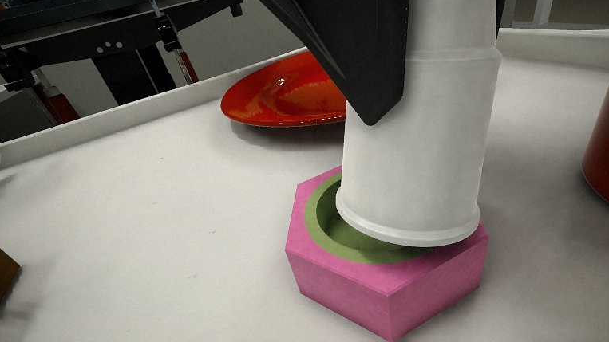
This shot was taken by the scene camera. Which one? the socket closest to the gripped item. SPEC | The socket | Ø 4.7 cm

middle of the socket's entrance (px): [374, 204]
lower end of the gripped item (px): [402, 205]
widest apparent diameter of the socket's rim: 123 px
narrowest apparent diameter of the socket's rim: 81 px
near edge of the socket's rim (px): [375, 251]
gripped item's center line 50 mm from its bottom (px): [420, 47]
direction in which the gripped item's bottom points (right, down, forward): [0.04, 0.91, 0.40]
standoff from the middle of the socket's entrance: 8.5 mm
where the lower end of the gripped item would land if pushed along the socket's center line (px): [403, 222]
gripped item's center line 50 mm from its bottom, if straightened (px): [397, 55]

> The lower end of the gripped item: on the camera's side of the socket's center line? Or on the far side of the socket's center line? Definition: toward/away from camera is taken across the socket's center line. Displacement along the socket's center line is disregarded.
camera's side

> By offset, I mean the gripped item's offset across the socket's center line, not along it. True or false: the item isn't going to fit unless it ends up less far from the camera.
False

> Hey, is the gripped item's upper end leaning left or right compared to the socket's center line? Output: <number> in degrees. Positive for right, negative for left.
+8

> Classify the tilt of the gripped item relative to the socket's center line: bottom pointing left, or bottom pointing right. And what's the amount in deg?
left, 8°

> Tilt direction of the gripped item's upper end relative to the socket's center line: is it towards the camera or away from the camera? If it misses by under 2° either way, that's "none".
away

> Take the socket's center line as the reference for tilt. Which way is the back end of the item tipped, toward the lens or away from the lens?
Away from the lens
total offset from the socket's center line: 14.5 mm
